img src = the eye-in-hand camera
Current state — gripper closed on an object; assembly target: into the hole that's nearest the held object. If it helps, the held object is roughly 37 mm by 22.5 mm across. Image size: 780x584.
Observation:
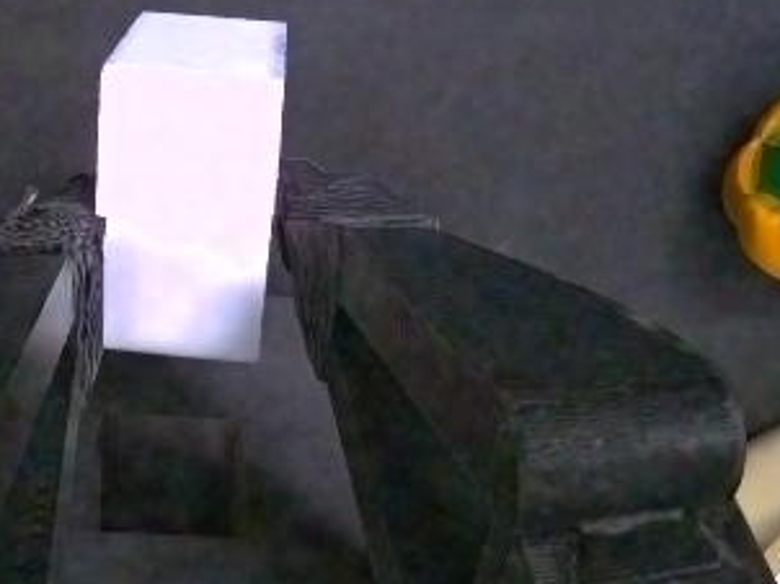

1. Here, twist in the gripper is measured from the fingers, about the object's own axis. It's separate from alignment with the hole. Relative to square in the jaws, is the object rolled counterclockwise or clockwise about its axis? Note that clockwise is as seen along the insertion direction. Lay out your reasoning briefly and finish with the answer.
Across its leading end, its midline runs from [114, 291] to [262, 305]
Square in the fingers, that would run from [113, 296] to [261, 301]
So it's rolled about 8° clockwise
Answer: Clockwise
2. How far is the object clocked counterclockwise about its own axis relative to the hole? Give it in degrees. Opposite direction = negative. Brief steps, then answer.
Across its leading end, its midline runs from [114, 291] to [262, 305]
Matched to the hole, that would run from [113, 294] to [261, 302]
So it's rolled about 5° clockwise
Answer: -5
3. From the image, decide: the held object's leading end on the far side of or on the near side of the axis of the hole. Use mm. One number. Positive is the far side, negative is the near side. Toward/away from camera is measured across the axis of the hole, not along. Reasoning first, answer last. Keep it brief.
Leading end at [187, 299], hole at [168, 469]
Gap along the axis ≈ 27.7 mm
Pushed straight in, it lands at [178, 464]
Its miss has a component of 6.0 px to the far side
Scale that way ≈ 3.04 px/mm
Offset = 6.0 / 3.04 = 2.0 mm
Answer: +2.0
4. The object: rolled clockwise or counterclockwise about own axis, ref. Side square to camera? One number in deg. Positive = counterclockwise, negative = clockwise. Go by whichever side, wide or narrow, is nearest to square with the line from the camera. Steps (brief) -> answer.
Across its leading end, its midline runs from [114, 291] to [262, 305]
Square to the camera, that would run from [113, 293] to [262, 303]
So it's rolled about 4° clockwise
Answer: -4
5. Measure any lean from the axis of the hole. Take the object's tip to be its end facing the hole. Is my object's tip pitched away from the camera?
Yes.
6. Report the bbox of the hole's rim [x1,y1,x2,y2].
[80, 412, 252, 537]
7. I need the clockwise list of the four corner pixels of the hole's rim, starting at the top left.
[100, 412], [239, 419], [252, 537], [80, 529]
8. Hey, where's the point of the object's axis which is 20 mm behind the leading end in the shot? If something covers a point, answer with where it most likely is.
[196, 172]
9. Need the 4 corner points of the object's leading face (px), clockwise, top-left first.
[133, 242], [265, 254], [257, 369], [91, 352]
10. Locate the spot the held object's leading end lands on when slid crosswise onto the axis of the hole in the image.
[177, 303]
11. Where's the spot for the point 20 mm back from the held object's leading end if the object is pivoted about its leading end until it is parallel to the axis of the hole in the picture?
[195, 166]
